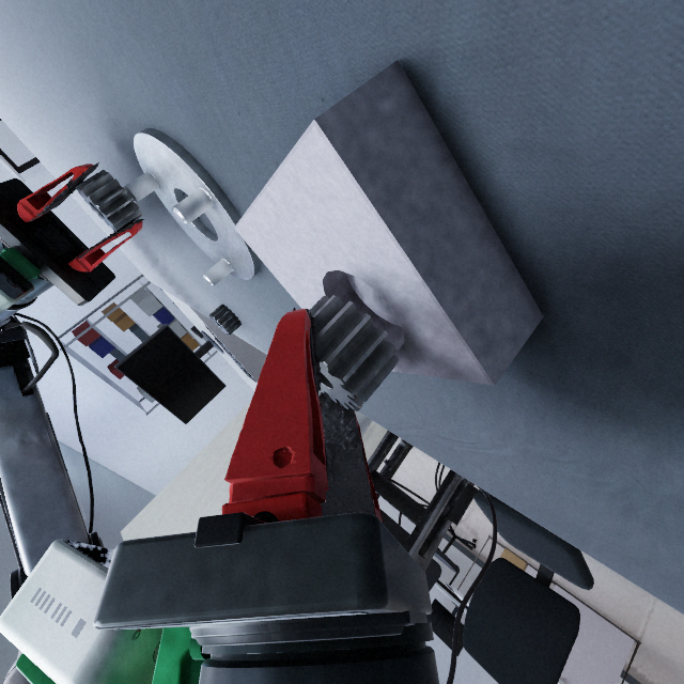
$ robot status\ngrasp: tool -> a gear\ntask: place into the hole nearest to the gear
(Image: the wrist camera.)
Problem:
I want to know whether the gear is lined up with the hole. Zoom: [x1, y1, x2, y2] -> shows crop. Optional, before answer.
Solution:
[340, 240, 500, 400]
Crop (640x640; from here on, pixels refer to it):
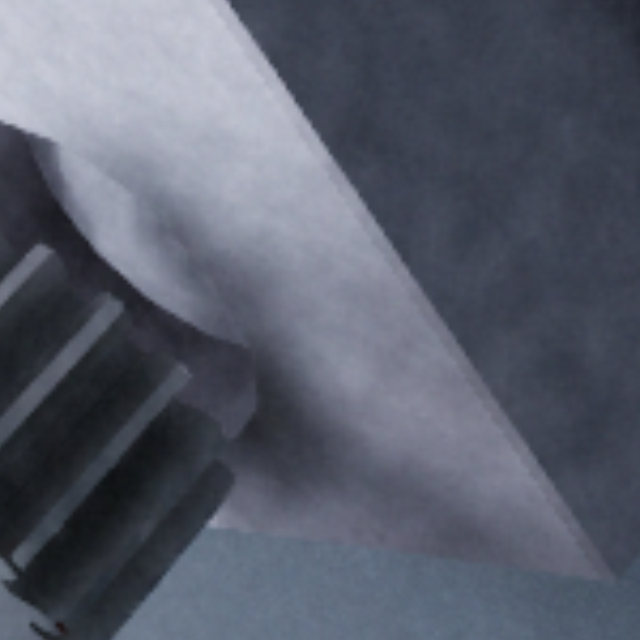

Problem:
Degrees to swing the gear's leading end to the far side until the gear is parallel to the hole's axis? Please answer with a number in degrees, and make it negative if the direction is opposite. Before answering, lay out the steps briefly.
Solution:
If it were straight, the gear would be seen about 68° from end-on
It's seen about 68° from end-on
Its back end leans 68 - 68 = 0°
Answer: 0
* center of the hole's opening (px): (86, 289)
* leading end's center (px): (73, 369)
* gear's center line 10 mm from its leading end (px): (13, 436)
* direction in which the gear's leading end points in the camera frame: [0.64, -0.70, 0.32]
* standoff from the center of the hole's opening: 8.3 mm
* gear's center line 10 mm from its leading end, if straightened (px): (11, 435)
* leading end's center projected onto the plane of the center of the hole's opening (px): (122, 317)
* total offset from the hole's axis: 5.0 mm
